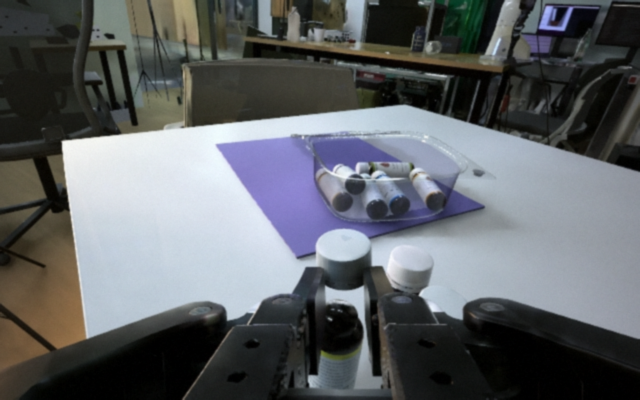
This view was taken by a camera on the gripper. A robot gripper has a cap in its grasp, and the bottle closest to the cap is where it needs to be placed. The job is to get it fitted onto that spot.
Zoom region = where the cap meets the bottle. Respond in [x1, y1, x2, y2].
[270, 210, 420, 360]
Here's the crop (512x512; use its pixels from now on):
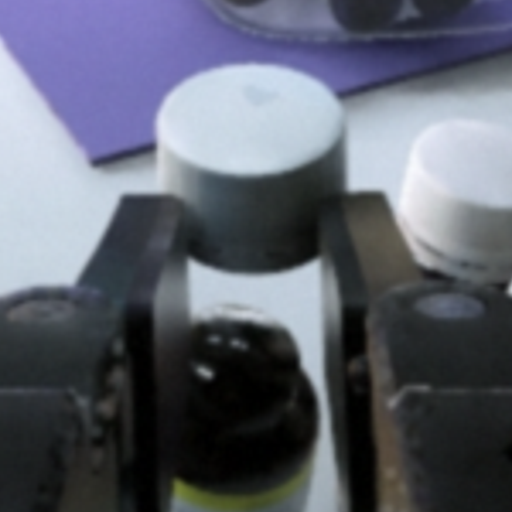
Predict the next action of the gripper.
Tilt the cap's rear end 7 degrees to the right, pivoting on its leading end. Shift the cap 1.9 mm toward the viewer. Then push it straight on.
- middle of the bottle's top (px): x=235, y=352
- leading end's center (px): x=253, y=210
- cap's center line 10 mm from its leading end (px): x=251, y=141
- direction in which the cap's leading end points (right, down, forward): [0.06, 0.88, 0.48]
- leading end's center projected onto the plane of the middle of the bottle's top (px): x=236, y=340
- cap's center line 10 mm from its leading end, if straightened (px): x=262, y=141
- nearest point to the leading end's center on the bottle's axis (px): x=252, y=221
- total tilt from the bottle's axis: 7 degrees
